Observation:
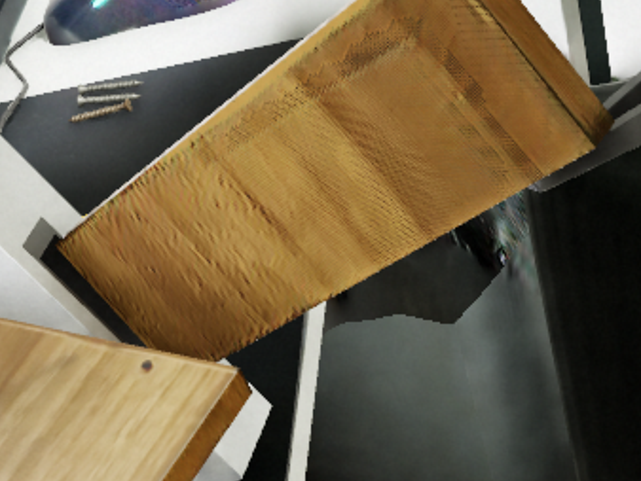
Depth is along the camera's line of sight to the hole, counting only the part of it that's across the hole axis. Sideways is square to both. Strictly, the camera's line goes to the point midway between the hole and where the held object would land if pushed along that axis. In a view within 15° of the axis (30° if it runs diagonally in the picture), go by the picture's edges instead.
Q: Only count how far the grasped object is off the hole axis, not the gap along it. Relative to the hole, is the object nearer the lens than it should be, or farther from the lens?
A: Farther
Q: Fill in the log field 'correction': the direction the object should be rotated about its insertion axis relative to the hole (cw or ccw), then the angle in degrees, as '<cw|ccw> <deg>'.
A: ccw 9
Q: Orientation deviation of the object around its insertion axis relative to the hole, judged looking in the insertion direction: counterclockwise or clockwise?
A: clockwise
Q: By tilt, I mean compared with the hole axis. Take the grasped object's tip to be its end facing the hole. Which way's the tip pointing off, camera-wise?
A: Away from the camera.
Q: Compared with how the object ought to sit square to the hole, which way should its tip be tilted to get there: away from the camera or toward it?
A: Toward it
